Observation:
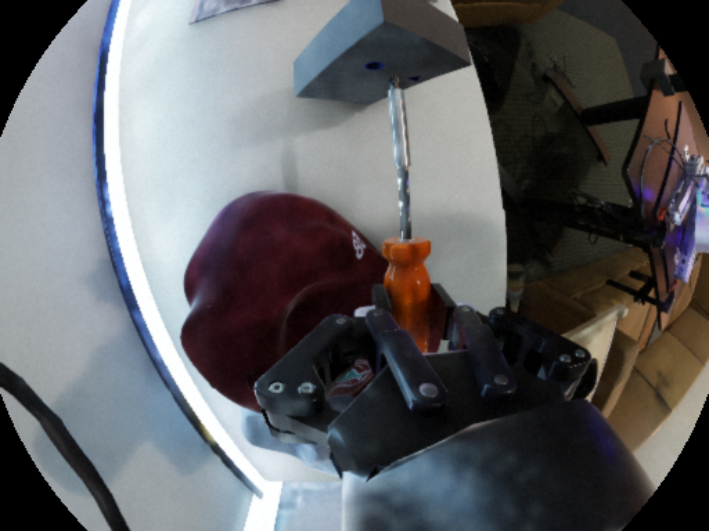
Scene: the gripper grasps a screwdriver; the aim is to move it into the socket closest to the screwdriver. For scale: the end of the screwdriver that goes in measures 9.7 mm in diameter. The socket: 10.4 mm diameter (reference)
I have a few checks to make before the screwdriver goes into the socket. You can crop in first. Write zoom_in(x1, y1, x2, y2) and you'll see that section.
zoom_in(320, 0, 460, 140)
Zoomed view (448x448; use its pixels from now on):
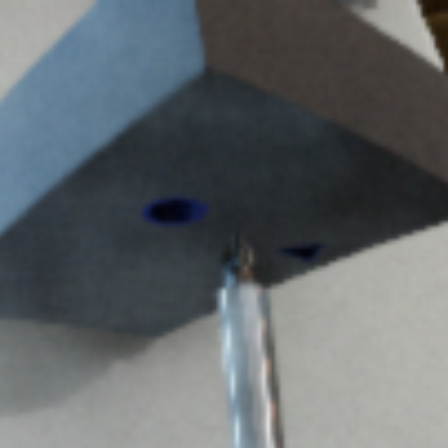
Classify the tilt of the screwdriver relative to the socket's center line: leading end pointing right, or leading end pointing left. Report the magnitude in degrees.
0°
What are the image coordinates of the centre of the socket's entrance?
[175, 211]
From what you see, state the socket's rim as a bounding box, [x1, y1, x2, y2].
[148, 199, 202, 223]
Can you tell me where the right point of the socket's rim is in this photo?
[202, 209]
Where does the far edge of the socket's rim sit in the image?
[177, 222]
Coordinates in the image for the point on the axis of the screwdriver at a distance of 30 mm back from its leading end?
[251, 377]
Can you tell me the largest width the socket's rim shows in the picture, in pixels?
54 px
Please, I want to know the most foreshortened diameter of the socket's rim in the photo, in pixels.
23 px
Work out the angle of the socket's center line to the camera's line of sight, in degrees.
62°
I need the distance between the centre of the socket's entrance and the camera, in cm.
17.5 cm
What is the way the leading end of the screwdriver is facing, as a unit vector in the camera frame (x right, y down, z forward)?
[-0.08, -0.96, -0.28]
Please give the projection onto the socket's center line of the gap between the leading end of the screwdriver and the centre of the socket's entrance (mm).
7.3 mm
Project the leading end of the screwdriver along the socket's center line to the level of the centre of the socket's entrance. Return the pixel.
[231, 204]
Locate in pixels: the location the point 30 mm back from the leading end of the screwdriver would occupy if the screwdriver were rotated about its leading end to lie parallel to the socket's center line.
[250, 377]
